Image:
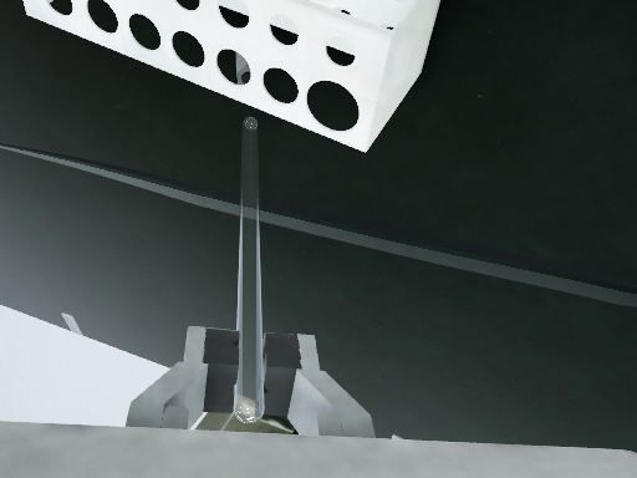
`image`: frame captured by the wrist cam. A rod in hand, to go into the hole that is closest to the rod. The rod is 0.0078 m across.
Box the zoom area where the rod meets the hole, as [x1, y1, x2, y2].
[180, 30, 310, 160]
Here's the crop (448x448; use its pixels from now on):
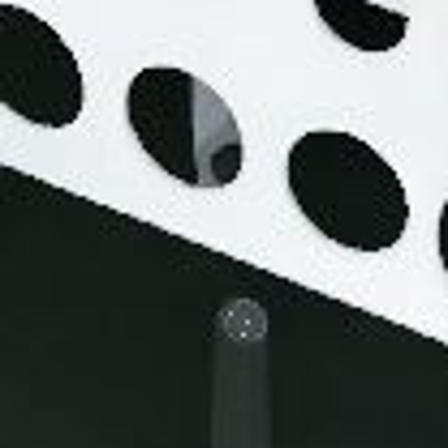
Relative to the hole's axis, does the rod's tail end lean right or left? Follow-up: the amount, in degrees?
left, 1°
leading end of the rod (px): (241, 316)
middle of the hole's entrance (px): (234, 166)
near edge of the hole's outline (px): (233, 142)
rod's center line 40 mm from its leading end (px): (240, 428)
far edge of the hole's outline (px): (236, 189)
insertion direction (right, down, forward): [-0.11, -0.52, 0.85]
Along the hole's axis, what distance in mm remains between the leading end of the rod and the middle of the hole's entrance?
Can't tell exactly at this size: about 47 to 89 mm. A closer look would settle it.
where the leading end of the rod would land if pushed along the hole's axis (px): (231, 165)
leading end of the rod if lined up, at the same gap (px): (244, 317)
